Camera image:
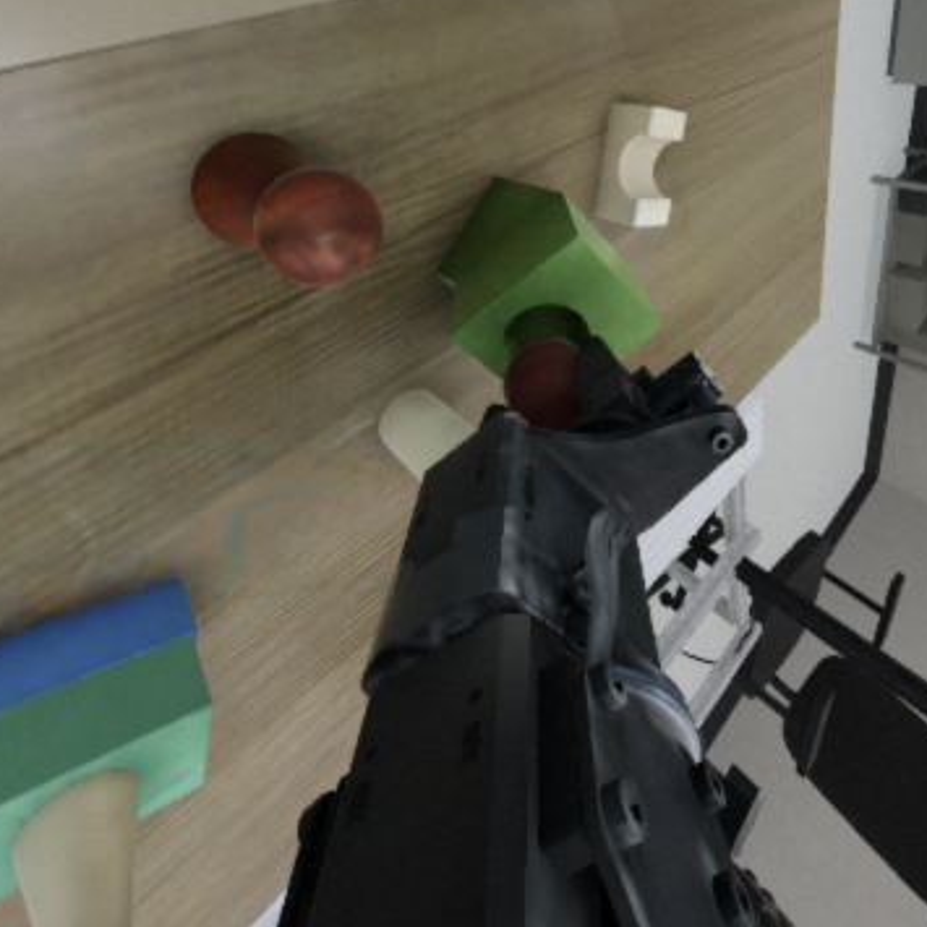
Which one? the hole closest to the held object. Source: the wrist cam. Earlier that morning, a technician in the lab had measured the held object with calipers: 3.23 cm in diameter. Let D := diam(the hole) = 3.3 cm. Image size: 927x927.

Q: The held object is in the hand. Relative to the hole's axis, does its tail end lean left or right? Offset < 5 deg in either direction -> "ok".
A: Right

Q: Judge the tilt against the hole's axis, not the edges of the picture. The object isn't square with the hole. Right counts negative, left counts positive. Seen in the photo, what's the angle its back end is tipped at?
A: -6.8°

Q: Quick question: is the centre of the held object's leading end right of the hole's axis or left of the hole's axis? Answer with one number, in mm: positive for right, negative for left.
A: -2.7

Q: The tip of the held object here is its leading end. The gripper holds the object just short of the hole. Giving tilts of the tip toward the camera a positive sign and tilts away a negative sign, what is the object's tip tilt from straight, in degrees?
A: +6.0°

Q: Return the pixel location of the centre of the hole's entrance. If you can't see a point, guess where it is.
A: [546, 341]

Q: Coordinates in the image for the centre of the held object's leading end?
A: [542, 361]

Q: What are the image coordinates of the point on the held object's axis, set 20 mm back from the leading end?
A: [555, 401]

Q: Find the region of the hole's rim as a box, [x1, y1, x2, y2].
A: [502, 303, 590, 376]

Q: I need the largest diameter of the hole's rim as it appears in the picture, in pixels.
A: 89 px

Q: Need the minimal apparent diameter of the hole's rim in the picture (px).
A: 72 px

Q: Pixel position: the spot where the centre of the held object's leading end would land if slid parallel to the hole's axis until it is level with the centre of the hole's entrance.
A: [540, 349]

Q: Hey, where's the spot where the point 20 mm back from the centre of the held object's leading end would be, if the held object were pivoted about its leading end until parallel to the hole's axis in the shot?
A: [547, 398]

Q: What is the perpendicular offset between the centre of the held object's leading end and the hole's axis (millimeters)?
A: 4.0 mm
